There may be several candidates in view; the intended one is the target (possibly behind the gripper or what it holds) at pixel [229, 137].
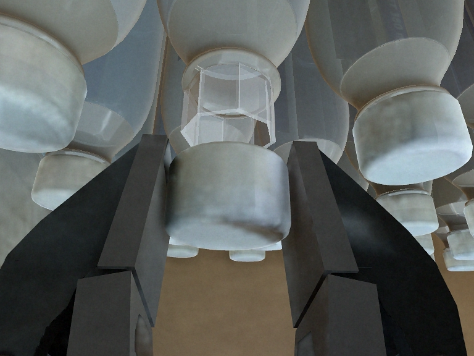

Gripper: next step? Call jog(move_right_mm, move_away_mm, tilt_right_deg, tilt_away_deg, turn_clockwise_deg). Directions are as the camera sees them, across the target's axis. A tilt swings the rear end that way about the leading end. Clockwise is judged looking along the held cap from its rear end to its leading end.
jog(-0.1, -2.8, 0, 3, 0)

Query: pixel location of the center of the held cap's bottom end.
[228, 172]

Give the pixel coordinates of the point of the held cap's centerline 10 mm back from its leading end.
[228, 206]

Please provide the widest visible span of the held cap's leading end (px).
118

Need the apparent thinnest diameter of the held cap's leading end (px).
55

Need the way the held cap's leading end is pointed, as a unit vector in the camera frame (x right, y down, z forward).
[0.01, -0.90, 0.44]

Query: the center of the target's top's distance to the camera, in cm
8.6 cm

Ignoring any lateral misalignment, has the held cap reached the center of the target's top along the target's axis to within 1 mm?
No

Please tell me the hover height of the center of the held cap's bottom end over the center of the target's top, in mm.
10

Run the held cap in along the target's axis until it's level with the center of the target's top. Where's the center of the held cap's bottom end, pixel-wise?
[229, 142]

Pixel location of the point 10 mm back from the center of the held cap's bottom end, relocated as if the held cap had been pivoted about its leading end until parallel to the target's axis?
[228, 207]
